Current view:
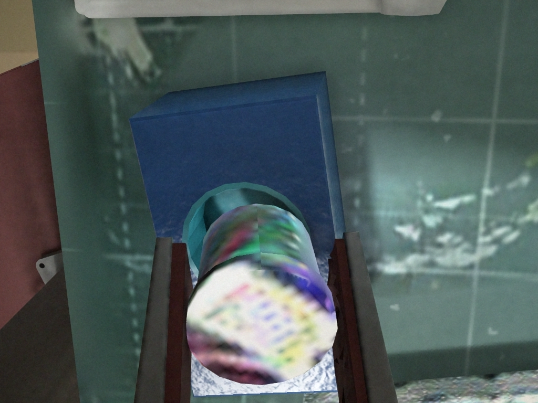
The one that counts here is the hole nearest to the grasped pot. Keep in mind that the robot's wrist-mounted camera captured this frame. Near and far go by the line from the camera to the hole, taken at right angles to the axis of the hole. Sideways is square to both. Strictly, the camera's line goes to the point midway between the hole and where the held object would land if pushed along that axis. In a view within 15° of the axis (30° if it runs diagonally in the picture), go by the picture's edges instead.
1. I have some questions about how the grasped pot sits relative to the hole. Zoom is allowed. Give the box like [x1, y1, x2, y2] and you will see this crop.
[110, 140, 360, 390]
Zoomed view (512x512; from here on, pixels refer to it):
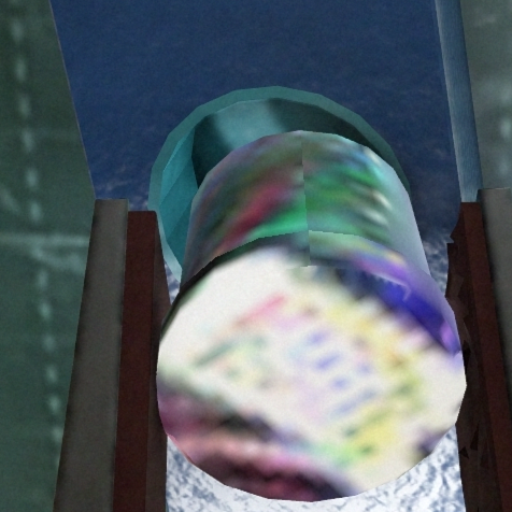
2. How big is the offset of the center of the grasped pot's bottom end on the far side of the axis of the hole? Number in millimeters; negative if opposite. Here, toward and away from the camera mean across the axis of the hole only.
-1.5
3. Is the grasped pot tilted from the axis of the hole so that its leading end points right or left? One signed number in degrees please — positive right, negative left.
-14.2
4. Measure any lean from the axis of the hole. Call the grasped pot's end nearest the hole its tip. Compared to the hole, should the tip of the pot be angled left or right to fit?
Right.
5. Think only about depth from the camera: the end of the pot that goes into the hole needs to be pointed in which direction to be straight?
Away from the camera
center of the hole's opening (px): (279, 214)
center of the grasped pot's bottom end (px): (301, 226)
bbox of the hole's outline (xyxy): [158, 97, 402, 323]
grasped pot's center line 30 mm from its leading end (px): (311, 391)
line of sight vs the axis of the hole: 26.7°
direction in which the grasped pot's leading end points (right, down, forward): [-0.05, -0.51, 0.86]
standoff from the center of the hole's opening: 3.8 mm
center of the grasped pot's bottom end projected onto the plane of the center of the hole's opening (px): (305, 213)
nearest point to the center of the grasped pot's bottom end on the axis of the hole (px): (273, 226)
